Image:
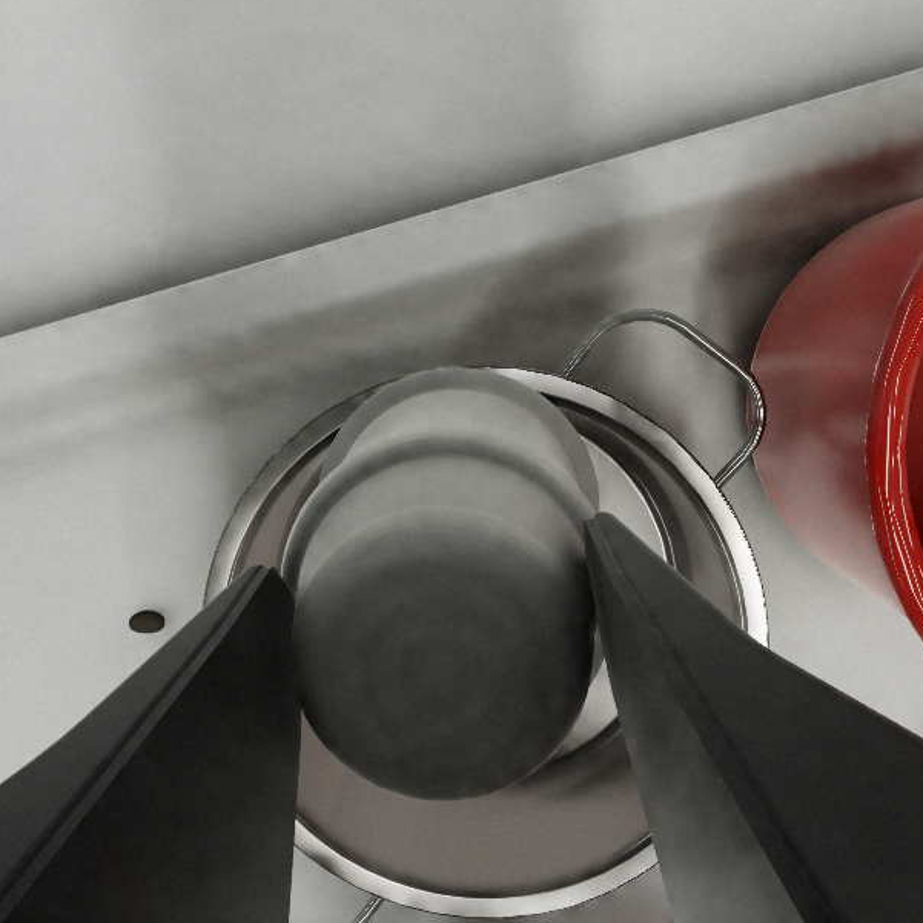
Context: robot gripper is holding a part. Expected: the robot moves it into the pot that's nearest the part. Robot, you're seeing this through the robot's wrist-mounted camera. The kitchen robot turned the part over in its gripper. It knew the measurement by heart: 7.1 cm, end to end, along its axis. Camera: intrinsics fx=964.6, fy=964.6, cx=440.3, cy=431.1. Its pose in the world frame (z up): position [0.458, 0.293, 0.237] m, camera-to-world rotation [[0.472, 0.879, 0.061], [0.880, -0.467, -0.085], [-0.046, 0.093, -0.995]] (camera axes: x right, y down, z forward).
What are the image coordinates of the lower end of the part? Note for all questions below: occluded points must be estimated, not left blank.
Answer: (457, 506)
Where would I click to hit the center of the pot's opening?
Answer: (480, 649)
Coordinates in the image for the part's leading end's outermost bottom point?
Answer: (457, 640)
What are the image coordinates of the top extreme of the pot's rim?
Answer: (481, 387)
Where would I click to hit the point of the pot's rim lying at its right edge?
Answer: (746, 653)
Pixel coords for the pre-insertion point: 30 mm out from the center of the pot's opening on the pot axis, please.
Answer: (479, 716)
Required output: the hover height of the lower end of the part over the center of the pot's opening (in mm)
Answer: 4.2 mm
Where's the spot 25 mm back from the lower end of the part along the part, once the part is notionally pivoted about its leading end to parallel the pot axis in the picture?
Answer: (452, 536)
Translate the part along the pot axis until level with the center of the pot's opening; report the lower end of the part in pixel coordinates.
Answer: (458, 502)
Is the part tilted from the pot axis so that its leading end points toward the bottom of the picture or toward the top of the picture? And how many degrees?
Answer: up, 3°
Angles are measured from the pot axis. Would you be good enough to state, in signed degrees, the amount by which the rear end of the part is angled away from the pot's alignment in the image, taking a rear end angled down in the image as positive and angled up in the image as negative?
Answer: +3°
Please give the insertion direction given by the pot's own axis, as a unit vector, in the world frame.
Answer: [0.00, 0.00, -1.00]
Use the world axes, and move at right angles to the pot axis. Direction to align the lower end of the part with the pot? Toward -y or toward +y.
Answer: -y
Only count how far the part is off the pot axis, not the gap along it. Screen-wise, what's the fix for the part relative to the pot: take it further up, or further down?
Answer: Take it further down on the screen.
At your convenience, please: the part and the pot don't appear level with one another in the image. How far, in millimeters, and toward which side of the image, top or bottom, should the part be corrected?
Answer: Toward the bottom, 25.9 mm
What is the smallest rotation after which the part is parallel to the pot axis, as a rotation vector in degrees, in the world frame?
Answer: [-1, -3, 0]
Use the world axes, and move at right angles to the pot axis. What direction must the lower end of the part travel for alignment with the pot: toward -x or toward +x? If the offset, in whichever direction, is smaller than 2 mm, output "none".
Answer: +x
